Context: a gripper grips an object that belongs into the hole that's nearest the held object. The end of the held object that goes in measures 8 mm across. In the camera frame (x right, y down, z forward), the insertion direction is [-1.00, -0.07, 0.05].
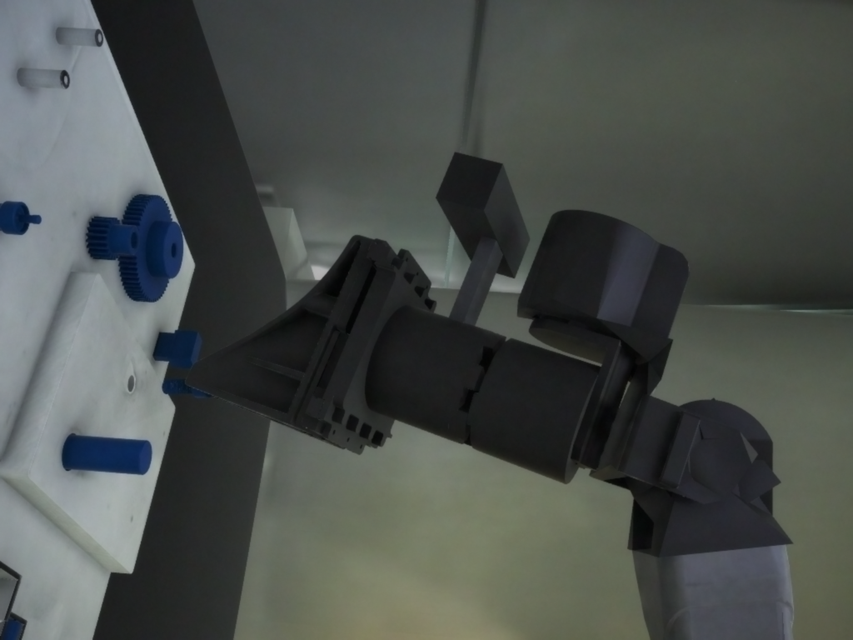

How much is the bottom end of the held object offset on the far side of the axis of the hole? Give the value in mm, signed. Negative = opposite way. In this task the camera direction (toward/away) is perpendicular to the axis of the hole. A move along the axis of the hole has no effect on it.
1.8
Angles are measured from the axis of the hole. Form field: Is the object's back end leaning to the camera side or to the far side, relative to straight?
The back end leans 18° to the camera side.
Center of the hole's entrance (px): [131, 383]
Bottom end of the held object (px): [166, 386]
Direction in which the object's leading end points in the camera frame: [-0.94, 0.05, 0.35]
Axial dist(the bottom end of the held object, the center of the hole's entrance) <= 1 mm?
No
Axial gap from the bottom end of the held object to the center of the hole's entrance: 18.9 mm
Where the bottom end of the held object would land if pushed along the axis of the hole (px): [132, 384]
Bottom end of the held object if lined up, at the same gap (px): [165, 386]
